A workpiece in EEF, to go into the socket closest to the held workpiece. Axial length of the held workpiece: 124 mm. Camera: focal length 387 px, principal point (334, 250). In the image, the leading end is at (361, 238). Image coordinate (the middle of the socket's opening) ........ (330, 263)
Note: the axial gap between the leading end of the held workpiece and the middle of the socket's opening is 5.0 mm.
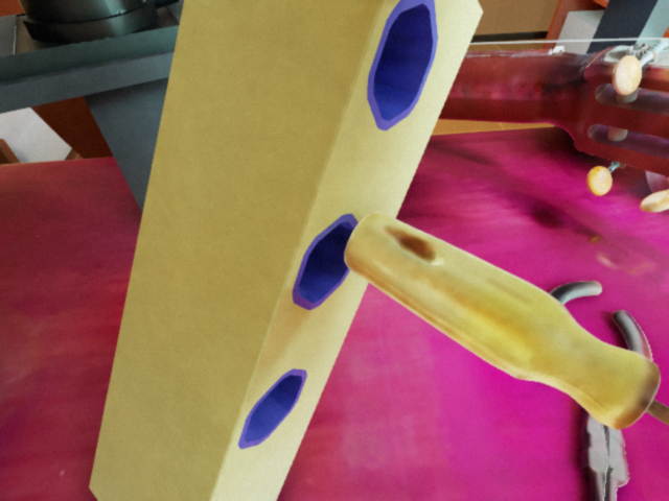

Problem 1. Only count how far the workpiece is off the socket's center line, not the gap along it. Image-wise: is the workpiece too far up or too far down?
Too far up
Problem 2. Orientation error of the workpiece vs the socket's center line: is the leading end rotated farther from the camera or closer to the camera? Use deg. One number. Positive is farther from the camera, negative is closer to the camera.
-2
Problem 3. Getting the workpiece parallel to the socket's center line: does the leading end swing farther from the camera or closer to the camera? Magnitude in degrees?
2° farther
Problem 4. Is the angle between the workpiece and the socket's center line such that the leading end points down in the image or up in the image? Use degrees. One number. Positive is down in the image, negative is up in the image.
-1
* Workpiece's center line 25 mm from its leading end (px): (445, 287)
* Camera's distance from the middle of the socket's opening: 10.6 cm
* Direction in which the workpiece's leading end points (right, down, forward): [-0.78, -0.48, 0.40]
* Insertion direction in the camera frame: [-0.78, -0.45, 0.44]
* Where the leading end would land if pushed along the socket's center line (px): (346, 230)
